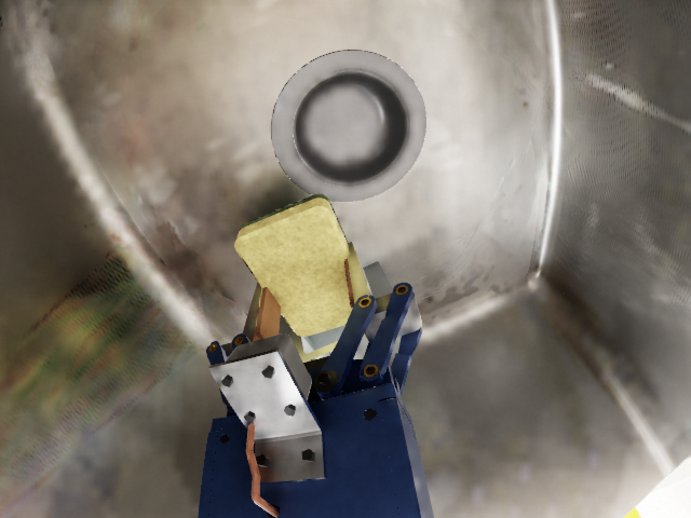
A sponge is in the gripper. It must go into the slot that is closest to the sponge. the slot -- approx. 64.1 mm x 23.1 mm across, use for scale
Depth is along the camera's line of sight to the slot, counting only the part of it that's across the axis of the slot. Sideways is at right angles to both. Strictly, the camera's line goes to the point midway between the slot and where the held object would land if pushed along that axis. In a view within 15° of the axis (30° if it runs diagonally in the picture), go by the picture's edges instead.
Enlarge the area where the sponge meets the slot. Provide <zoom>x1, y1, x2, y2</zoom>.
<zoom>220, 180, 450, 410</zoom>
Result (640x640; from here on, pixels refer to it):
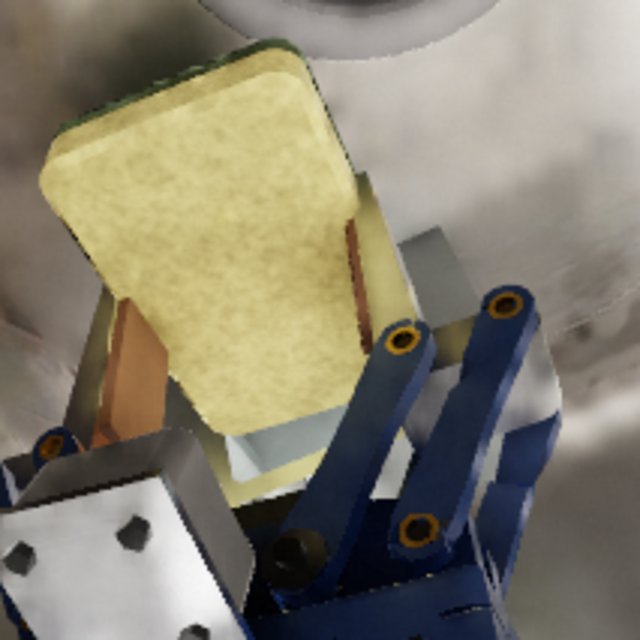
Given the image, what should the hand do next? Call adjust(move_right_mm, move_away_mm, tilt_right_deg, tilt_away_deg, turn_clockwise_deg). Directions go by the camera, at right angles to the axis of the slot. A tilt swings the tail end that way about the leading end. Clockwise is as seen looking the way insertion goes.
adjust(-0.4, -6.2, -1, -4, -8)
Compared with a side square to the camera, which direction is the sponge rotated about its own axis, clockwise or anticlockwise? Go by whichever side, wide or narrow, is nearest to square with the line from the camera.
clockwise
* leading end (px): (322, 386)
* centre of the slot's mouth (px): (333, 408)
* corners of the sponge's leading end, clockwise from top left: (229, 389), (414, 330), (425, 382), (228, 442)
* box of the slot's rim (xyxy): [222, 332, 456, 485]
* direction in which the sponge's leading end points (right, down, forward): [0.34, 0.74, 0.57]
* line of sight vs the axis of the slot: 41 degrees
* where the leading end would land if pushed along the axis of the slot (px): (326, 393)
